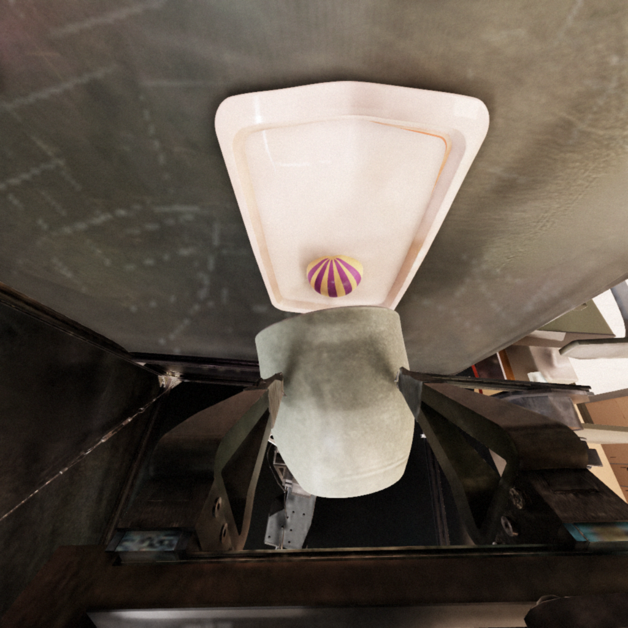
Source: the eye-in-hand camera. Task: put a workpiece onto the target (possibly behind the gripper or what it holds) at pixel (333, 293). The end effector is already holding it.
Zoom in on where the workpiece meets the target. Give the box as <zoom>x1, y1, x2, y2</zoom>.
<zoom>240, 190, 440, 390</zoom>
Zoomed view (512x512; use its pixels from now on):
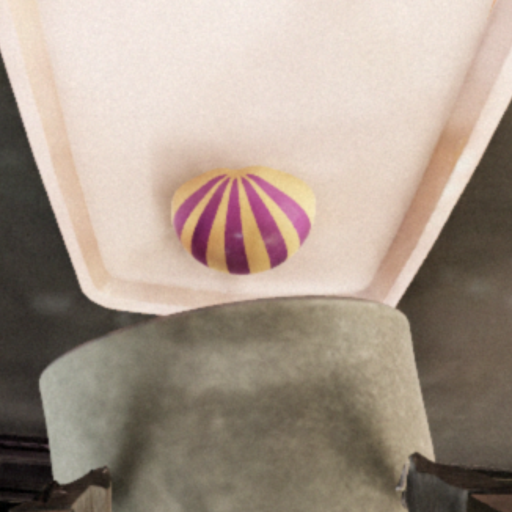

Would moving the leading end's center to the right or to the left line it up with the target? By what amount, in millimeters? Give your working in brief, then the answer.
Leading end at (224, 360), target at (240, 264)
Gap along the axis ≈ 38.7 mm
Pushed straight on, it lands at (230, 268)
Its miss has a component of 9.5 px to the left
Scale that way ≈ 2.66 px/mm
Offset = 9.5 / 2.66 = 3.6 mm
Answer: 3.6 mm right

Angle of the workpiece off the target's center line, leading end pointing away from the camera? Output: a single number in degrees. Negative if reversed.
-12

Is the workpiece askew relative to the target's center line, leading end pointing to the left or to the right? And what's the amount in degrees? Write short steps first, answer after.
Leading end at (224, 360)
30 mm back along its center line: (239, 447)
If it were straight, that would be at (219, 443)
The difference has a component of 20.1 px to the right
At about 3.07 px/mm, that's 20.1 / 3.07 = 6.5 mm
Its back end leans asin(6.5 / 30) = 13° that way, so its leading end points to the left
Answer: 13° left

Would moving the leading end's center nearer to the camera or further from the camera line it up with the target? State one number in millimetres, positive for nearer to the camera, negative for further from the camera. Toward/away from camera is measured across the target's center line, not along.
+2.9

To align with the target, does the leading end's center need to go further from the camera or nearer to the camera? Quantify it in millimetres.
2.9 mm nearer

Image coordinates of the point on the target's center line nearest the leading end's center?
(235, 357)
